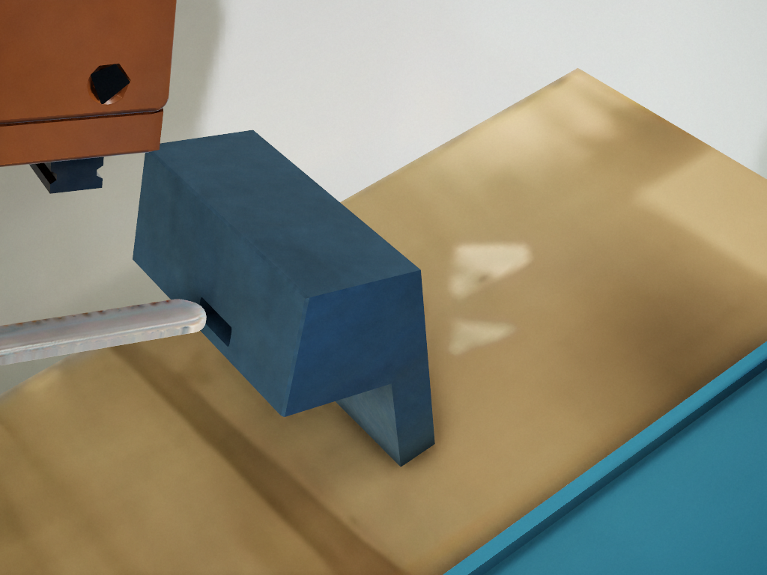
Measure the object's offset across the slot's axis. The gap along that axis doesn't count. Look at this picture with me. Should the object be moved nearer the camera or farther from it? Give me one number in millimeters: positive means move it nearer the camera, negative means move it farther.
+2.9 mm
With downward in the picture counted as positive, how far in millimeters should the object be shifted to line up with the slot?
+2.3 mm
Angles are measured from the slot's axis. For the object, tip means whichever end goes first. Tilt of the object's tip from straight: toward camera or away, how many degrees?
Toward, 6°
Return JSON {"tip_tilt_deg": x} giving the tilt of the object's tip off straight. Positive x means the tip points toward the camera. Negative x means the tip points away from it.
{"tip_tilt_deg": 6}
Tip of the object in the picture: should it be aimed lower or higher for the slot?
higher
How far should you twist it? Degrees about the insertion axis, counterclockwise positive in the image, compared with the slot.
+8
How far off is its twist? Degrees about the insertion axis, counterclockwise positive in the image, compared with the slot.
-8
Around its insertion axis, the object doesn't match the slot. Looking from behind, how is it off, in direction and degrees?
Clockwise by 8°
